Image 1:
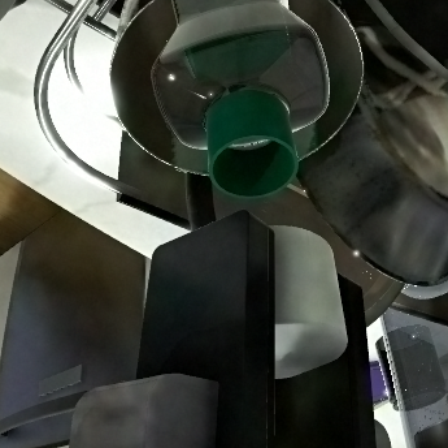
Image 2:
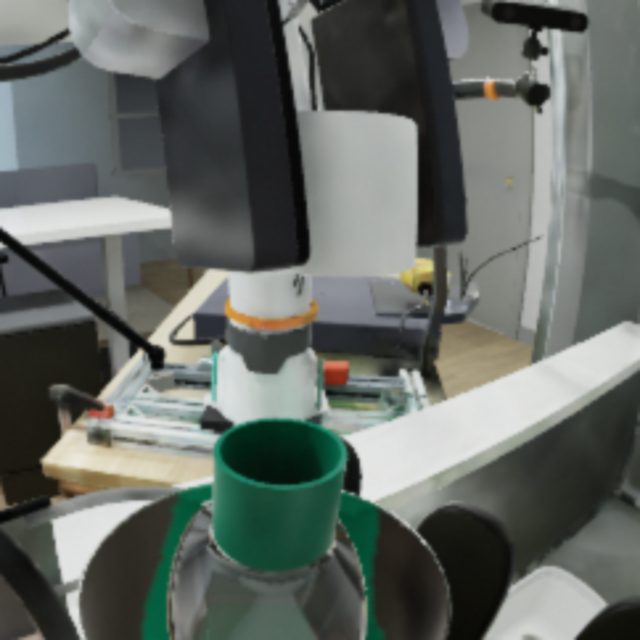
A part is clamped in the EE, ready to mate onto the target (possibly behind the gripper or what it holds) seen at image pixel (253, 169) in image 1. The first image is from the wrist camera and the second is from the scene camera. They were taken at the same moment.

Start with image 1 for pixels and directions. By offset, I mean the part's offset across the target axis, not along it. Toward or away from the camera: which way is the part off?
Toward the camera
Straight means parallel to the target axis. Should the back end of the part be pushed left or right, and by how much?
Right, 3°
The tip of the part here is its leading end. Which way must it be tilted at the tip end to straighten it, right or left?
left
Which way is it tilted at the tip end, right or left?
right
